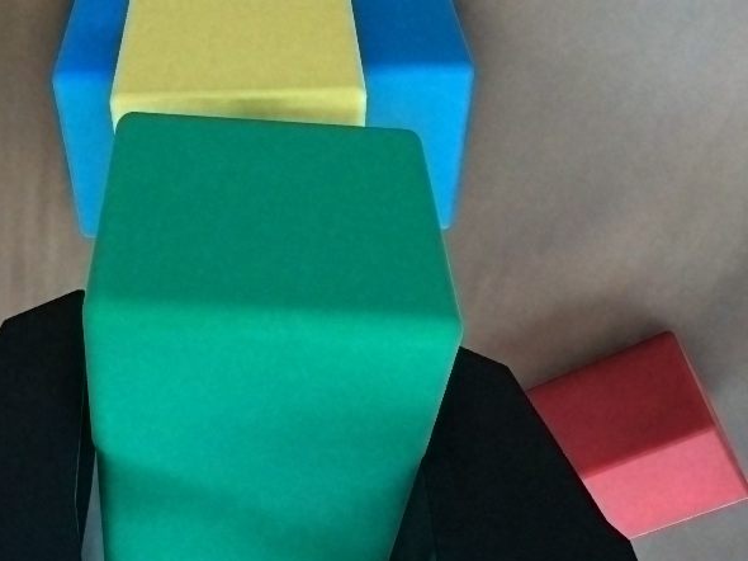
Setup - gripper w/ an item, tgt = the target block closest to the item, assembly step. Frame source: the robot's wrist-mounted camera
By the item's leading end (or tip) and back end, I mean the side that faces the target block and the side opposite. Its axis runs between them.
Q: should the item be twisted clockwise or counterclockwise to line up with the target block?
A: counterclockwise

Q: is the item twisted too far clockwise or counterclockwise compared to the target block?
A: clockwise

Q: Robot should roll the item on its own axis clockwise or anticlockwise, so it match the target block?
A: anticlockwise

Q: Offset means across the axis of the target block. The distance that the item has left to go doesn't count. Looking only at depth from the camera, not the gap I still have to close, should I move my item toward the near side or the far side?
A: Toward the far side.
